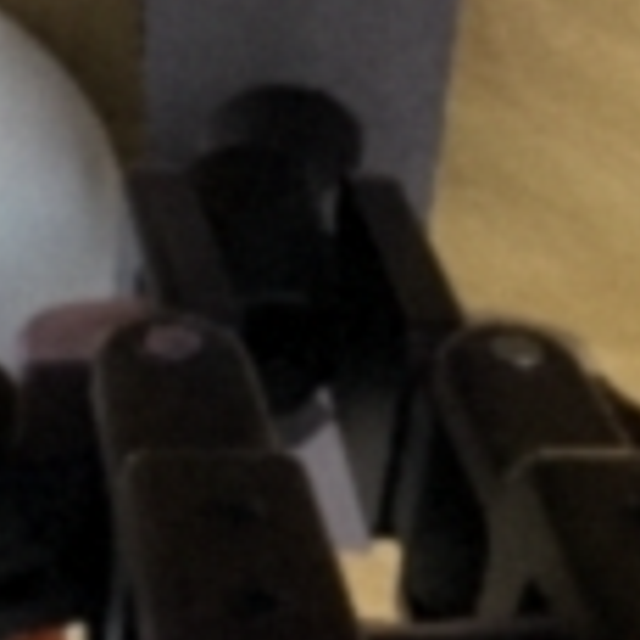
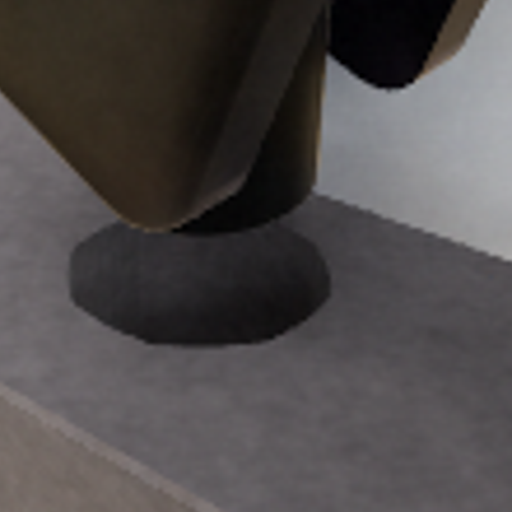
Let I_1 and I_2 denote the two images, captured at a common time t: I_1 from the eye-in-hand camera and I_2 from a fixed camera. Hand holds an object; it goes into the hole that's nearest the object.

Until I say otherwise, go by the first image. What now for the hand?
Tilt the object's rear end 7 deg left, pivoting on its leading end. Shift the object 4 mm right and 2 mm towards the camera. Then guide it straight in.
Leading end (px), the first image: (245, 191)
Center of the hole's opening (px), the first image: (283, 145)
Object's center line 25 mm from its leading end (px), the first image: (266, 372)
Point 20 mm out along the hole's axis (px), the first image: (280, 283)
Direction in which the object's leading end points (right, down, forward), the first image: [0.03, -0.77, 0.64]
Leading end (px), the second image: (208, 175)
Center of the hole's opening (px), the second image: (197, 270)
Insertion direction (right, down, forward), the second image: [0.00, 0.92, 0.38]
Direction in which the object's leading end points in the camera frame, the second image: [0.08, 0.88, 0.47]
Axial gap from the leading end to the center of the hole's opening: 5 mm
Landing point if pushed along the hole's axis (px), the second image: (206, 237)
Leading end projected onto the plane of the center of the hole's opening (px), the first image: (246, 158)
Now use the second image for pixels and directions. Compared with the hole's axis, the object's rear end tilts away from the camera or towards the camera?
Towards
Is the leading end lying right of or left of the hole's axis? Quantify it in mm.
Right, 1 mm
